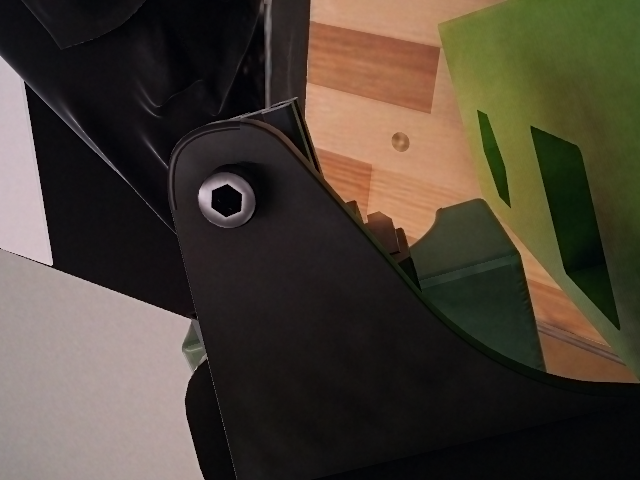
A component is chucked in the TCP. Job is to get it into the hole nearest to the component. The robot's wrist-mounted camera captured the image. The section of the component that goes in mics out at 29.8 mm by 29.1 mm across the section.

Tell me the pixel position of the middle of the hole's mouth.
[571, 219]
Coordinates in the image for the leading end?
[517, 287]
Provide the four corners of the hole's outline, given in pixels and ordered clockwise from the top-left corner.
[529, 124], [580, 146], [622, 334], [564, 272]
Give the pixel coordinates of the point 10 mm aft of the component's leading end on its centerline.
[466, 301]
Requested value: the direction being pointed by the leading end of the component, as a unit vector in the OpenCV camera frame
[0.95, -0.28, -0.14]
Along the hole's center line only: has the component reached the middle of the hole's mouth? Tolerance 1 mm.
no
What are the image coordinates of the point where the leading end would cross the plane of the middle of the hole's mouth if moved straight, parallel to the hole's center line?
[588, 268]
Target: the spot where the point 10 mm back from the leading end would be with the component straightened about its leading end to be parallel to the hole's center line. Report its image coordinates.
[466, 301]
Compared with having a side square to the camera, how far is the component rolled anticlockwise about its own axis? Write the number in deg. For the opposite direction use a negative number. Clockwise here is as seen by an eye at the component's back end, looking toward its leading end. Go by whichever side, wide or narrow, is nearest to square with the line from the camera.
-31
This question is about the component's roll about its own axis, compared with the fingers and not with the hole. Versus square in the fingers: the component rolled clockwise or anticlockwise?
clockwise
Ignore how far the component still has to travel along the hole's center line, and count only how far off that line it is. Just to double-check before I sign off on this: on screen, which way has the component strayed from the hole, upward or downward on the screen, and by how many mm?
Downward, 9.8 mm
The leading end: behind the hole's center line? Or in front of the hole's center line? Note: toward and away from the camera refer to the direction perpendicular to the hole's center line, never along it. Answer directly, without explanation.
in front
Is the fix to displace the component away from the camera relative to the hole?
Yes
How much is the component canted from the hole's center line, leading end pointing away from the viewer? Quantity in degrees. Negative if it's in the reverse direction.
0
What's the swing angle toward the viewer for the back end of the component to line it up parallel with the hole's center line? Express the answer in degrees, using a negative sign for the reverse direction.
0
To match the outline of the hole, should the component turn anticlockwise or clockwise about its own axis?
anticlockwise
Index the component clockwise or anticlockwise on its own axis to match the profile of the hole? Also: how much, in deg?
anticlockwise, 8°
